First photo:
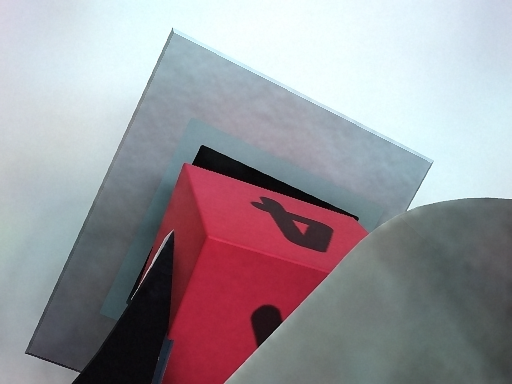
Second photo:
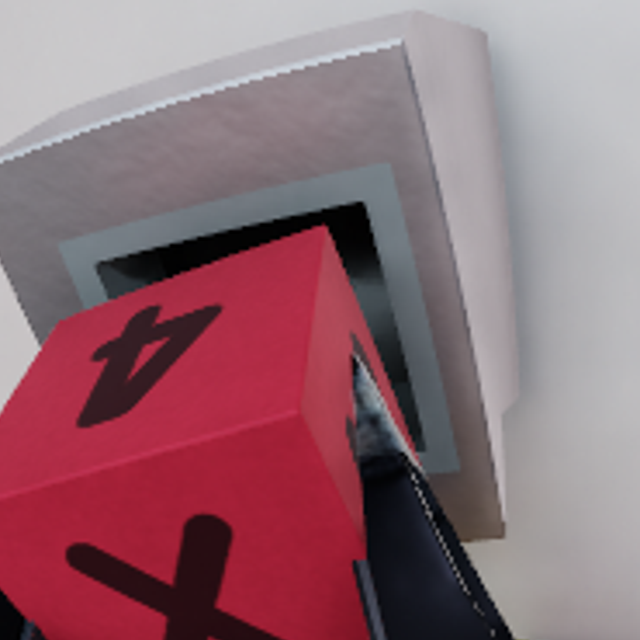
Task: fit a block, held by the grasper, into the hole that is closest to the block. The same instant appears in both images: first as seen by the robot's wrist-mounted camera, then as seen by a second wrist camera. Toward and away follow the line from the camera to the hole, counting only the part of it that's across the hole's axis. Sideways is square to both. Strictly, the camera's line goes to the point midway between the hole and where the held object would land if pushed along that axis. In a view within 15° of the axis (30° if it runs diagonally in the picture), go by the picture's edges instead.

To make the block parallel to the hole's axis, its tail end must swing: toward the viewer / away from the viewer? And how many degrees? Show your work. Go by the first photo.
Leading end at [239, 273]
30 mm back along its center line: [261, 330]
If it were straight, that would be at [253, 322]
The difference has a component of 10.0 px away from the viewer
At about 3.99 px/mm, that's 10.0 / 3.99 = 2.5 mm
Its tail end leans asin(2.5 / 30) = 5° that way, so its leading end points toward the viewer
=> 5° toward
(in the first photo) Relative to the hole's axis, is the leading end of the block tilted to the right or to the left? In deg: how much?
2° left
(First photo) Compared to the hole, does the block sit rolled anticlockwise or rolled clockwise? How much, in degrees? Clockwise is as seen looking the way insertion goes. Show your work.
Across its leading end, its midline runs from [151, 248] to [319, 295]
Matched to the hole, that would run from [155, 240] to [315, 302]
So it's rolled about 5° anticlockwise
=> 5° anticlockwise
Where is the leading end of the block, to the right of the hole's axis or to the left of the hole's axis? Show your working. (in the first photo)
Leading end at [239, 273], hole at [243, 260]
Gap along the axis ≈ 9.4 mm
Pushed straight in, it lands at [235, 261]
Its miss has a component of 8.0 px to the left
Scale that way ≈ 3.45 px/mm
Offset = 8.0 / 3.45 = 2.3 mm
=> Left
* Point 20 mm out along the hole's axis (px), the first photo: [252, 287]
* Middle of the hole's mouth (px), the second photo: [263, 358]
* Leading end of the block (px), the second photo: [244, 393]
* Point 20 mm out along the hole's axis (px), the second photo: [238, 420]
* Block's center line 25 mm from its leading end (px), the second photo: [221, 485]
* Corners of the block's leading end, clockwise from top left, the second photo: [58, 319], [325, 222], [421, 464], [183, 522]
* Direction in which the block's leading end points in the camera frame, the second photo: [0.09, -0.61, 0.79]
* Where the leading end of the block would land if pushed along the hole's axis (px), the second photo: [255, 365]
